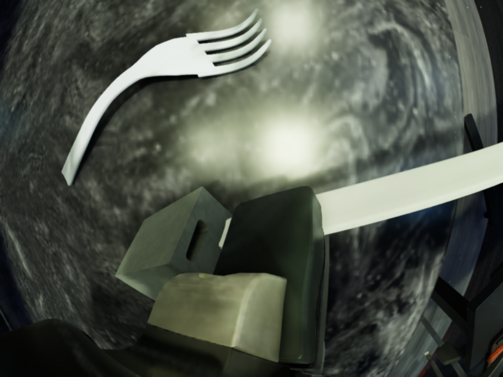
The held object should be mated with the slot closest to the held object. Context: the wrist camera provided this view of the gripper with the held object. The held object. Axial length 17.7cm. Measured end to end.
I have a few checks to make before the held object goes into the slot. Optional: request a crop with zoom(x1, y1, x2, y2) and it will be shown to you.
zoom(100, 87, 390, 377)
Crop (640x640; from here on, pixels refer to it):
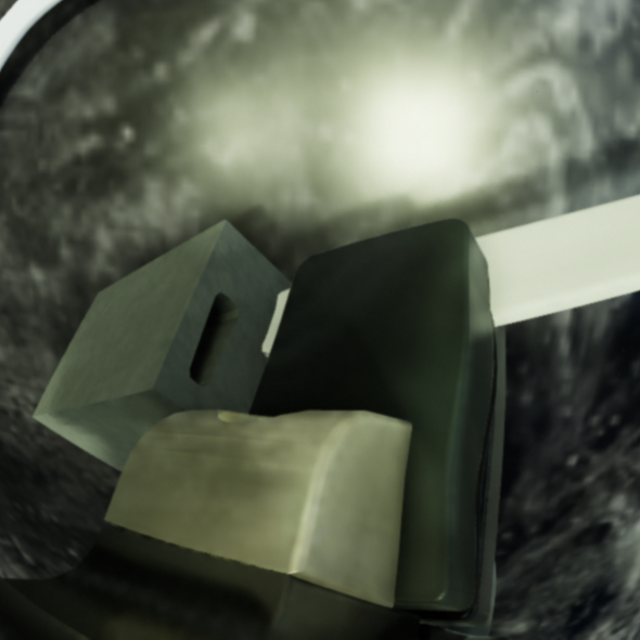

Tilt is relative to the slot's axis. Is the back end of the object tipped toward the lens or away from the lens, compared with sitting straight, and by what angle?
Away from the lens, 3°

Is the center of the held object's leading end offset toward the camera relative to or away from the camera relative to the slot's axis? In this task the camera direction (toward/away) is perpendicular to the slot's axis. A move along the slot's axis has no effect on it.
Away

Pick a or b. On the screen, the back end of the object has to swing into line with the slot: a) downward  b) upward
b

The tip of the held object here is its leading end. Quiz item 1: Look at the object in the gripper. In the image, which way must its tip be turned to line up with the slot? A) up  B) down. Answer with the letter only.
B

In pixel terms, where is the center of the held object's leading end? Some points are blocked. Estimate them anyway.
(277, 326)

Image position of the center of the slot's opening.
(215, 339)

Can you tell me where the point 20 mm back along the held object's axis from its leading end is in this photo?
(418, 299)
